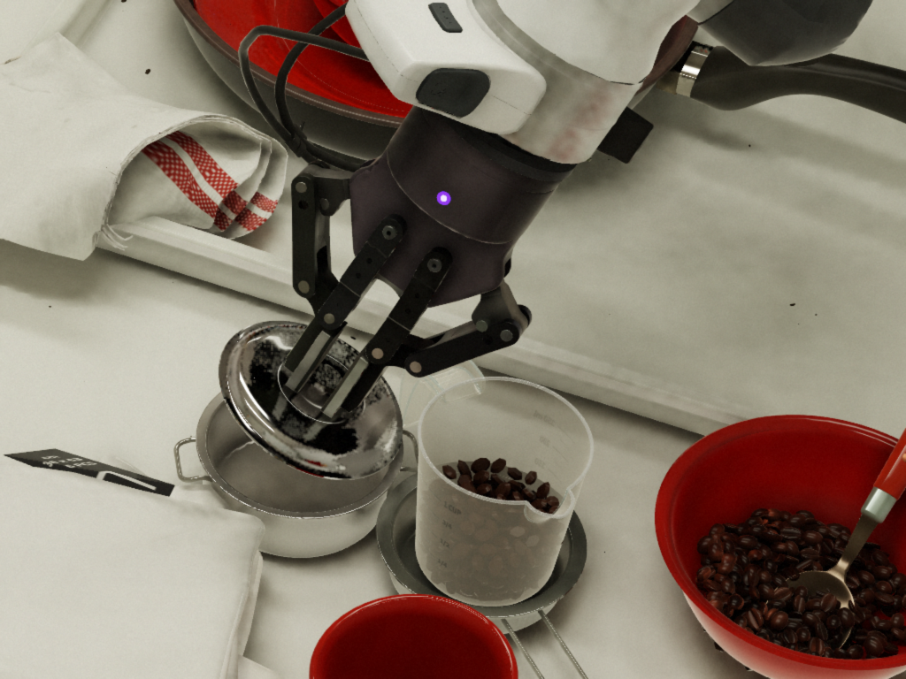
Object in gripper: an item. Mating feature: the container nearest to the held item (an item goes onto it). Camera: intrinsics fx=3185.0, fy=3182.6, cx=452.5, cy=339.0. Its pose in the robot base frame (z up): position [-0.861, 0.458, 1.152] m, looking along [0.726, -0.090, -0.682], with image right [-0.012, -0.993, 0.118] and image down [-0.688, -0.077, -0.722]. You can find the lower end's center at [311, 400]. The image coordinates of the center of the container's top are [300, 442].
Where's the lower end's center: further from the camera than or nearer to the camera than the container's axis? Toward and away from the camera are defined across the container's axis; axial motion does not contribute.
Further
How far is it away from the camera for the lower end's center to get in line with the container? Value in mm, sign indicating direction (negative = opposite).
-8.7
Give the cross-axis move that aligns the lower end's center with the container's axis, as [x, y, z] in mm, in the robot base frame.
[-8.5, 3.2, 0.0]
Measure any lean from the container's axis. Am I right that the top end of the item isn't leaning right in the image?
No
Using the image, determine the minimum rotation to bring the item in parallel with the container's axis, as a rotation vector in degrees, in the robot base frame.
[-20, 1, 0]
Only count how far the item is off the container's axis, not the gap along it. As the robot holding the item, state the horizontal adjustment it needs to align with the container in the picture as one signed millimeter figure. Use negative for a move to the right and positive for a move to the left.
+2.7 mm
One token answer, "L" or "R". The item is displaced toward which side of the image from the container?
R
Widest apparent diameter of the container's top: 209 px
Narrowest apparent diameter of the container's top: 148 px
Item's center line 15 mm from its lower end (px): [324, 380]
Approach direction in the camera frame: [-0.12, 0.72, 0.68]
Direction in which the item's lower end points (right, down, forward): [-0.45, 0.64, 0.63]
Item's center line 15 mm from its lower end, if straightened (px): [313, 377]
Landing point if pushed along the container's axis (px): [307, 430]
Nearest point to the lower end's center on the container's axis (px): [303, 412]
